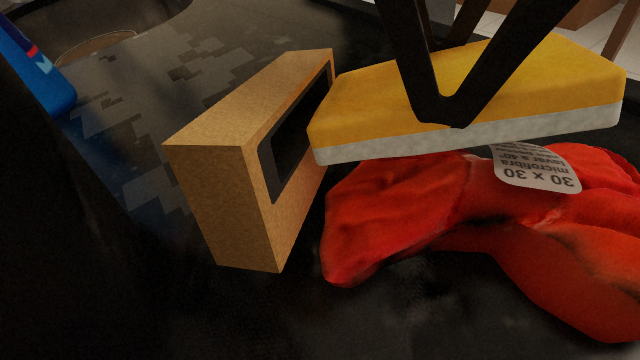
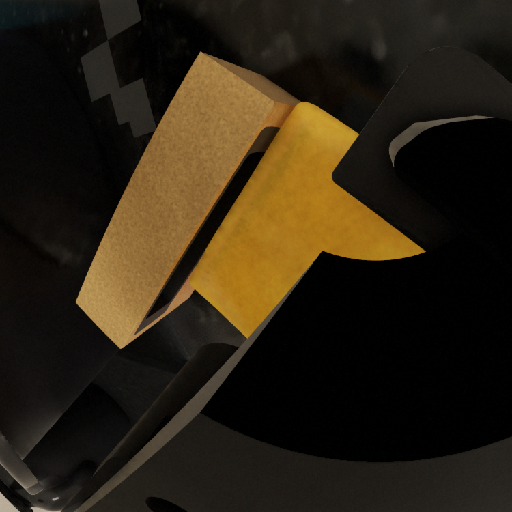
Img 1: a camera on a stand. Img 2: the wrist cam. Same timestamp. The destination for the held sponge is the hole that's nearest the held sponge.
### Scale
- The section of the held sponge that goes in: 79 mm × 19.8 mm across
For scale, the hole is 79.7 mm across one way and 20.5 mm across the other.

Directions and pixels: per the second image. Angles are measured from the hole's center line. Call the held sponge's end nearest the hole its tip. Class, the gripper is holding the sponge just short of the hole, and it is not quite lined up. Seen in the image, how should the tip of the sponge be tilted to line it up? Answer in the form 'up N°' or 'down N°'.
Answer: down 2.1°
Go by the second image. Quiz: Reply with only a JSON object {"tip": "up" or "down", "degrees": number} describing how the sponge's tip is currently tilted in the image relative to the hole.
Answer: {"tip": "up", "degrees": 2.1}
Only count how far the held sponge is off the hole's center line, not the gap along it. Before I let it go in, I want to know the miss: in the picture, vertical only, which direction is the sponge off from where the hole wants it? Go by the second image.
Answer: Up
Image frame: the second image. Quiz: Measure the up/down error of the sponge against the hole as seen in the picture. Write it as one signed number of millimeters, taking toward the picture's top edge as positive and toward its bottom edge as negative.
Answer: +23 mm
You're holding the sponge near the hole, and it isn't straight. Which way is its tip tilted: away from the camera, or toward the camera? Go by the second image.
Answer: away
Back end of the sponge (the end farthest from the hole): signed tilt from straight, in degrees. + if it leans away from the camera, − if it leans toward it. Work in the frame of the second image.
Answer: -9.6°
